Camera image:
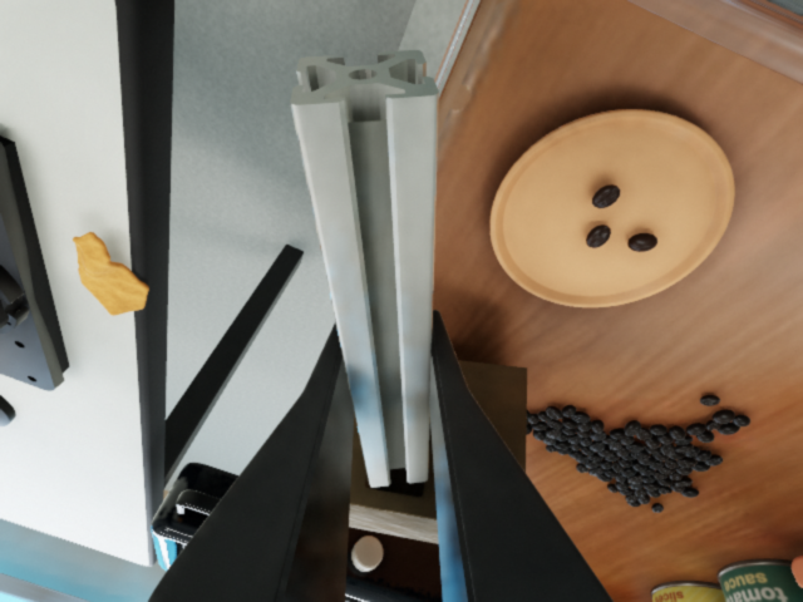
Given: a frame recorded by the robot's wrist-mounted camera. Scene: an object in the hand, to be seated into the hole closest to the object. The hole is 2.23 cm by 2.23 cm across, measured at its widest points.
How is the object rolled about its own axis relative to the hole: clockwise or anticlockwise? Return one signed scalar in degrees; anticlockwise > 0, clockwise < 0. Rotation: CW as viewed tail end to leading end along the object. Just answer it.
17
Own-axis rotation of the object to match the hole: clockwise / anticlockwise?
clockwise
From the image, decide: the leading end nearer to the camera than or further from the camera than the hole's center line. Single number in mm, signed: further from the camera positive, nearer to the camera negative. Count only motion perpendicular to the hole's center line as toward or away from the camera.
-0.2
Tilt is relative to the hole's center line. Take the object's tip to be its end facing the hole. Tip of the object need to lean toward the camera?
No
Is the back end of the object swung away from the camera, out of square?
Yes
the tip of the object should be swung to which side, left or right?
right
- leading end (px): (396, 456)
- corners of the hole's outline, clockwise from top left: (376, 430), (431, 438), (422, 497), (363, 487)
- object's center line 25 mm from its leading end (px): (393, 422)
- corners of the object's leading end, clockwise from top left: (366, 433), (421, 427), (428, 481), (369, 488)
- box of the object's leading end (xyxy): [366, 427, 428, 488]
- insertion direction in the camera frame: [0.10, 0.61, 0.78]
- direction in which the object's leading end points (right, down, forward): [0.03, 0.70, 0.71]
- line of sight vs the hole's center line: 19°
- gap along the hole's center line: 7.5 mm
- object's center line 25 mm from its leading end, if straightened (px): (388, 430)
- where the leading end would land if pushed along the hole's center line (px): (398, 462)
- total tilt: 8°
